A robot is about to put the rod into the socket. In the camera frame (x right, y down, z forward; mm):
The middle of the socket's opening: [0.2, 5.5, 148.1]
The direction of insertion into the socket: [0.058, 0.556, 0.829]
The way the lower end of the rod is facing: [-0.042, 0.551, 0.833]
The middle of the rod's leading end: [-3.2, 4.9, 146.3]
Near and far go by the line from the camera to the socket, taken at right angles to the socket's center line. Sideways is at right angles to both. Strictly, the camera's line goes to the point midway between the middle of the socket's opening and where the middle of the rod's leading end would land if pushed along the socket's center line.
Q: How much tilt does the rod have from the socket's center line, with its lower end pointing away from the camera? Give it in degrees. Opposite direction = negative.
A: 1
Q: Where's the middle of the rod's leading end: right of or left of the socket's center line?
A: left
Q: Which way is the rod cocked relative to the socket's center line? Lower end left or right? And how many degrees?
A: left, 6 degrees
